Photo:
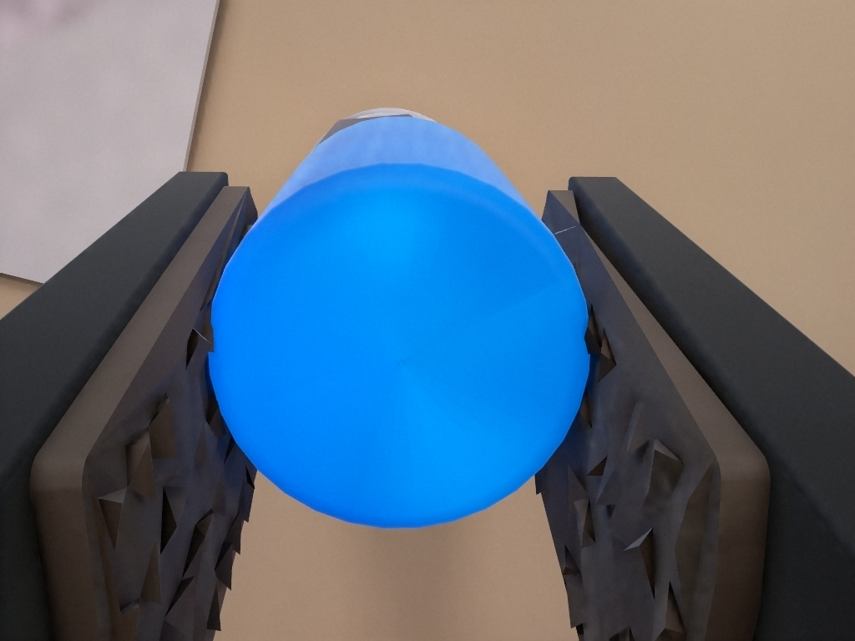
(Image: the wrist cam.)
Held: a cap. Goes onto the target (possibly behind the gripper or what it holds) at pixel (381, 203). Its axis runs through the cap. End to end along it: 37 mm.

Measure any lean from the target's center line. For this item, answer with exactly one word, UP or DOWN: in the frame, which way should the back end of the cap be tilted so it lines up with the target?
UP
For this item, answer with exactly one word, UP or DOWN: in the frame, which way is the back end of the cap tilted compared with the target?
DOWN
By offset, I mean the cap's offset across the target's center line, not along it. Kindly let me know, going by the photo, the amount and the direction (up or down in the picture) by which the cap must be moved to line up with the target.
Up, 3 mm
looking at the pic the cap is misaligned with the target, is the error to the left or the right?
to the right
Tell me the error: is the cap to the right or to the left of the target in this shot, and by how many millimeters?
To the right, 2 millimeters
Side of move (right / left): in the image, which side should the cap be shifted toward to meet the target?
Left
